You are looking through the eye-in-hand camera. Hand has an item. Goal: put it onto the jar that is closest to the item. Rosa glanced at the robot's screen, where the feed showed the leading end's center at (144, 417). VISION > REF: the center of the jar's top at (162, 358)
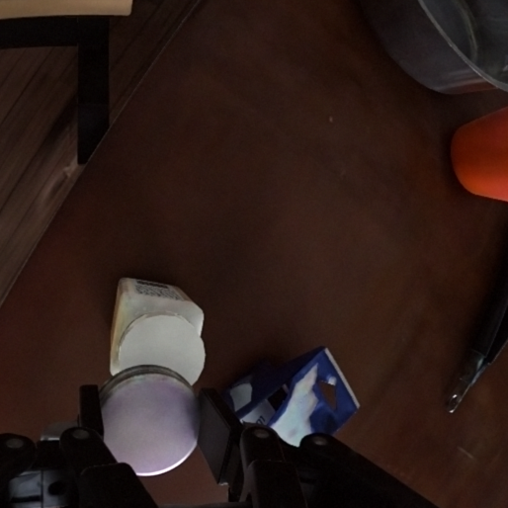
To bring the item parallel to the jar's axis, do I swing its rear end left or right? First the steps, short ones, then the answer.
Leading end at (144, 417)
10 mm back along its center line: (149, 427)
If it were straight, that would be at (146, 428)
The difference has a component of 2.5 px right
At about 2.64 px/mm, that's 2.5 / 2.64 = 0.9 mm
Its rear end leans asin(0.9 / 10) = 5° that way, so its leading end points left
Answer: left
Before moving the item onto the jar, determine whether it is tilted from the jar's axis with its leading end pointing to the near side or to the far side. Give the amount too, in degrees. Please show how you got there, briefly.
If it were straight, the item would be seen about 25° from end-on
It's seen about 24° from end-on
Its rear end leans 25 - 24 = 1° to the near side, so its leading end points to the far side
Answer: 1 degree to the far side
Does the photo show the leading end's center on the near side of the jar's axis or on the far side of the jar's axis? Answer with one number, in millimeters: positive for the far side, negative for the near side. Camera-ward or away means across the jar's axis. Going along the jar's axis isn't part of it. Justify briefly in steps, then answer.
Leading end at (144, 417), jar at (162, 358)
Gap along the axis ≈ 26.0 mm
Pushed straight on, it lands at (140, 393)
Its miss has a component of 28.5 px to the far side
Scale that way ≈ 2.1 px/mm
Offset = 28.5 / 2.1 = 13.6 mm
Answer: 13.6
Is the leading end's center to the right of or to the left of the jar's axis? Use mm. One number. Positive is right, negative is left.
-13.4
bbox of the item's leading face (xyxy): [89, 364, 198, 465]
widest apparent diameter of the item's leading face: 111 px
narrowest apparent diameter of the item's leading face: 100 px
